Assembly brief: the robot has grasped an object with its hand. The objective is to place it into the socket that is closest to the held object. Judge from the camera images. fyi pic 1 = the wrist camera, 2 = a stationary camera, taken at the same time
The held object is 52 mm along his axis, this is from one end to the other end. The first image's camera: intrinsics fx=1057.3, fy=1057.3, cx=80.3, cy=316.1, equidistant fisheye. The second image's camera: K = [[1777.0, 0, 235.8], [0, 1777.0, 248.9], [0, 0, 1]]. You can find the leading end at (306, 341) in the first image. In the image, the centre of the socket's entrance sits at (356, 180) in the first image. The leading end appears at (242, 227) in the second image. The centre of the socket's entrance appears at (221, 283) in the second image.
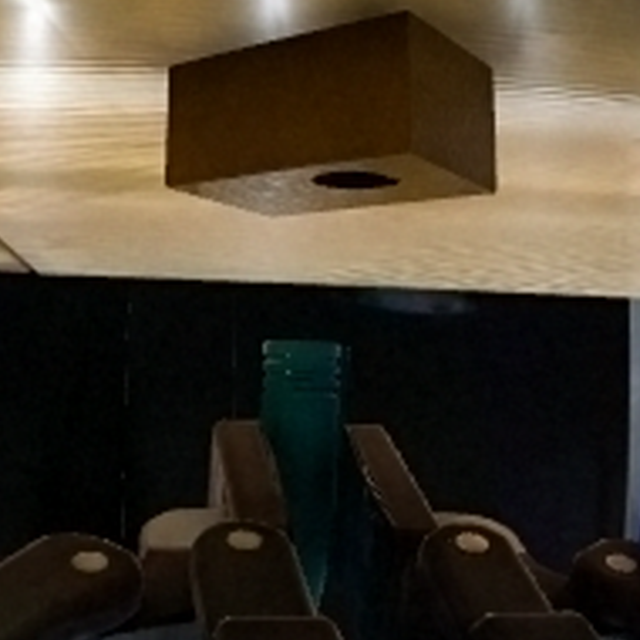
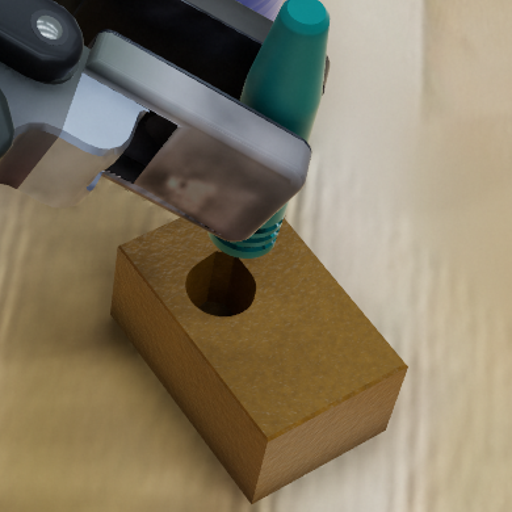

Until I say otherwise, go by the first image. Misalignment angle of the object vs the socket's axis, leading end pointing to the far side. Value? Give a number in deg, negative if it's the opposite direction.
-3

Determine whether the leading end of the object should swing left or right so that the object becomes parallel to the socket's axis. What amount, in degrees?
1 degree left

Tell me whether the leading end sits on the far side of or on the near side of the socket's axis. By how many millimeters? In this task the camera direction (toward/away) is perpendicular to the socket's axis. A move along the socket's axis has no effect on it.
0.4 mm to the far side
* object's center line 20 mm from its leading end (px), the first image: (300, 468)
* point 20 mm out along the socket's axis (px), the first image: (354, 305)
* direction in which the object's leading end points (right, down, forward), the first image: [0.05, -1.00, 0.03]
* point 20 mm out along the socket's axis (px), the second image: (234, 214)
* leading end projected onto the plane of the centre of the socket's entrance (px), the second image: (224, 317)
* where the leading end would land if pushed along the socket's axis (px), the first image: (310, 180)

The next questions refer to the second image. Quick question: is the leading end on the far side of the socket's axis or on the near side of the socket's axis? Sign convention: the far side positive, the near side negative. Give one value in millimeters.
-7.2
